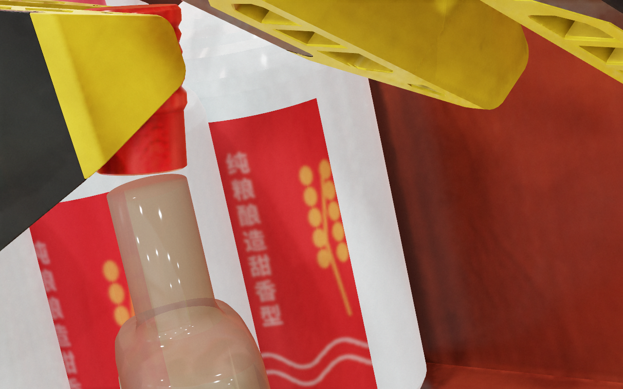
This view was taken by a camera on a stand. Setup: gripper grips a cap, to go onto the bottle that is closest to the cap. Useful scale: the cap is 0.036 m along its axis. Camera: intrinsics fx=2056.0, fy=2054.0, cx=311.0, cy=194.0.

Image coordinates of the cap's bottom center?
[141, 170]
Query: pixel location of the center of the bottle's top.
[146, 187]
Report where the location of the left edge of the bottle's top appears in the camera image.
[106, 197]
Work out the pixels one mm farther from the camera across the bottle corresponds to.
1.2
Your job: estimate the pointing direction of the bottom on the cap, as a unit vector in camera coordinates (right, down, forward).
[0.05, 0.99, 0.13]
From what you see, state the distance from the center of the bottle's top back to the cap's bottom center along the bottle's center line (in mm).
3.6 mm
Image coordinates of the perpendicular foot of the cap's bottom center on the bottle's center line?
[143, 172]
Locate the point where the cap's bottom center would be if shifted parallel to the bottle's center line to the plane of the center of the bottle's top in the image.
[144, 185]
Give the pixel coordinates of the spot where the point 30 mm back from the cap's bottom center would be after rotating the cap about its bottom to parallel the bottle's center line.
[110, 41]
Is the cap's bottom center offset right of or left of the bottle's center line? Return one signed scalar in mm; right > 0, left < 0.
-0.4
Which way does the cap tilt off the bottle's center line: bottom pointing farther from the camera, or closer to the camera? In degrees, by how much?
closer, 8°
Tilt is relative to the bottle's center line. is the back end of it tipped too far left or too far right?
right
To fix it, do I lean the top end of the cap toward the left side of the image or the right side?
Left side
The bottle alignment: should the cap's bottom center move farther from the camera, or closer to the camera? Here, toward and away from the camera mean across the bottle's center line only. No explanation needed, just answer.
closer
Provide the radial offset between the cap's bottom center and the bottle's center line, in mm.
2.3 mm
